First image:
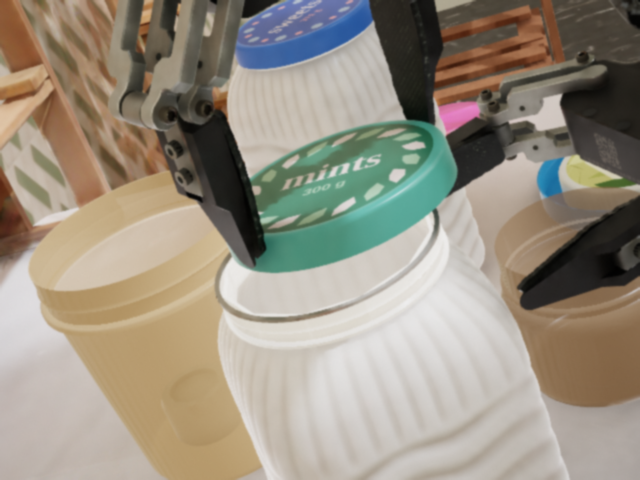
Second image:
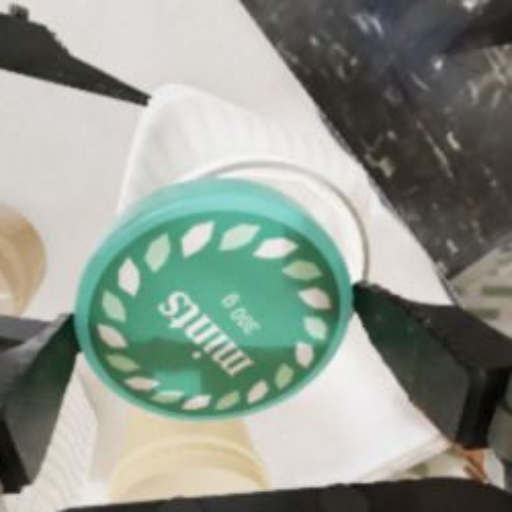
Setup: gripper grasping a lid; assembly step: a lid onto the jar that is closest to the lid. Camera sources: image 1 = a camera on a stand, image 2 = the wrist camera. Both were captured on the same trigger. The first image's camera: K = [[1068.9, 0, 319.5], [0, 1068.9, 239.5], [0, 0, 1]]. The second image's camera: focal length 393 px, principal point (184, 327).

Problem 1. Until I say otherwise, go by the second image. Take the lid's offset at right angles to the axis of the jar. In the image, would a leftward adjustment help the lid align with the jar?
No
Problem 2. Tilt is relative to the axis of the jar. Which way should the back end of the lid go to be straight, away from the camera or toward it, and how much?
Toward the camera, 4 degrees.
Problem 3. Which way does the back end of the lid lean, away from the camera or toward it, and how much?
Away from the camera, 4 degrees.
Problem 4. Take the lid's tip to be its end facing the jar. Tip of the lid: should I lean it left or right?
Left.
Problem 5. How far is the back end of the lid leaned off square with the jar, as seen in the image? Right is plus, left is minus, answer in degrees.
-2°
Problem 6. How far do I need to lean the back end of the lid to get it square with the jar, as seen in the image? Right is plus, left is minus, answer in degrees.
2°
